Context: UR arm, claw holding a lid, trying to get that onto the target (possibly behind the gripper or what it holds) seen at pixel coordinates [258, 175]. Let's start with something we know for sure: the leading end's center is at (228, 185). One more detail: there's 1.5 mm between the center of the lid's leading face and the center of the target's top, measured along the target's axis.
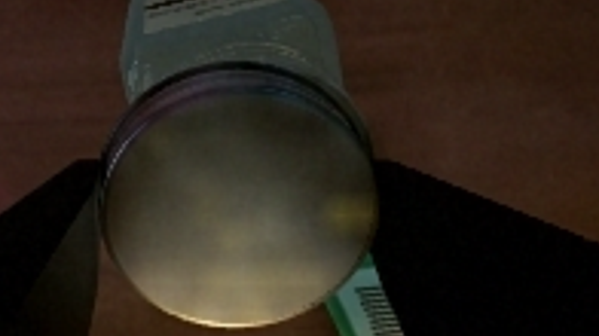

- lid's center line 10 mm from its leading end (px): (236, 216)
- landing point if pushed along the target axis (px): (228, 181)
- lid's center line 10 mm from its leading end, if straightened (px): (236, 216)
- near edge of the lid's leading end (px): (193, 64)
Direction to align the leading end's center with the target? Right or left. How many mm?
right, 5 mm
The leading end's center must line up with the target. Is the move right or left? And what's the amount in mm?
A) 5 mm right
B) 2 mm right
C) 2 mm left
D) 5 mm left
A
